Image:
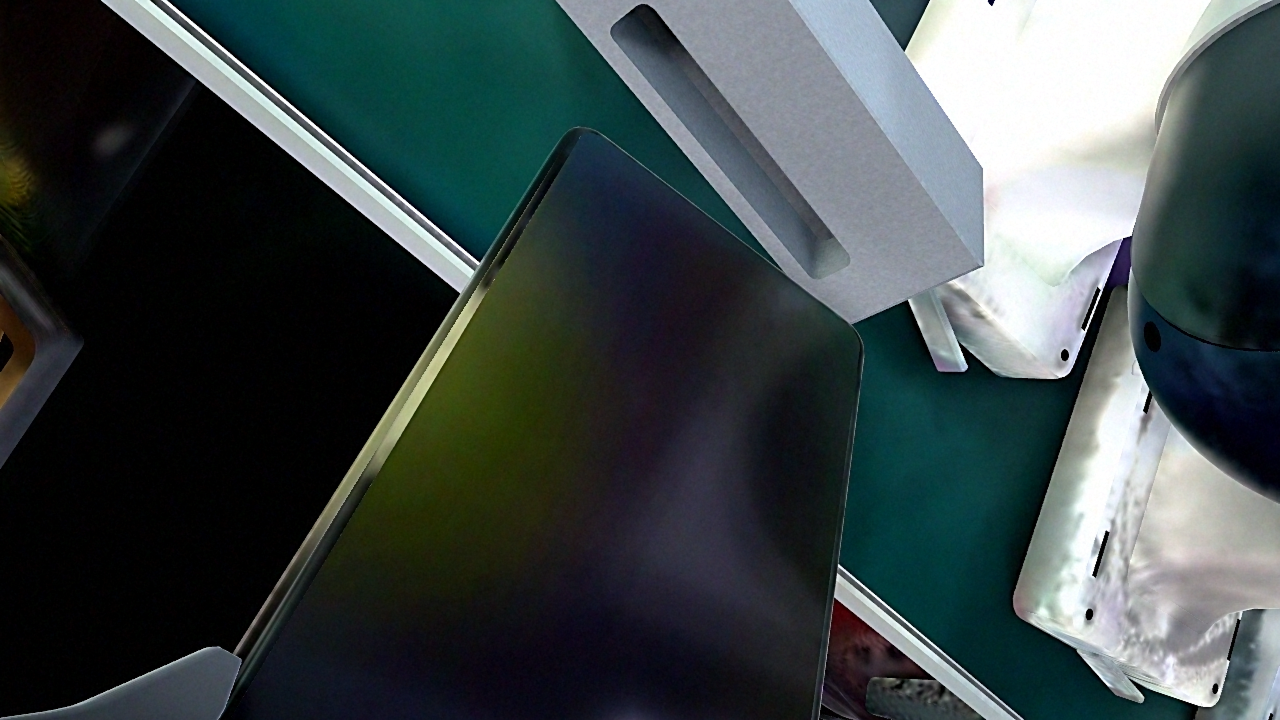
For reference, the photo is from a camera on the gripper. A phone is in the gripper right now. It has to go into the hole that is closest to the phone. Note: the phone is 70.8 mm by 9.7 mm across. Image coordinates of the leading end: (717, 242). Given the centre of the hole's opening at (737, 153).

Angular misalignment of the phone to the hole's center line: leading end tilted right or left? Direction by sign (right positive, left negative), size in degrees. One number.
0
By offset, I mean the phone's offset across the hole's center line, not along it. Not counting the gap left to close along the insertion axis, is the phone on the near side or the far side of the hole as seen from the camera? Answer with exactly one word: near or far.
far
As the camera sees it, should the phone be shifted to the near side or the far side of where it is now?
the near side
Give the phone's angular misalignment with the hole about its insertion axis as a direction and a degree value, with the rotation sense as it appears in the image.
anticlockwise 14 deg
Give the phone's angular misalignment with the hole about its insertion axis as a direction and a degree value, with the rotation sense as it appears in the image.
anticlockwise 14 deg
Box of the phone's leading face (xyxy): [562, 118, 862, 352]
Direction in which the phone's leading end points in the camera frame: [0.25, -0.66, 0.71]
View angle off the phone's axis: 37°
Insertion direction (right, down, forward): [0.25, -0.67, 0.70]
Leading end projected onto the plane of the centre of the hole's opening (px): (741, 169)
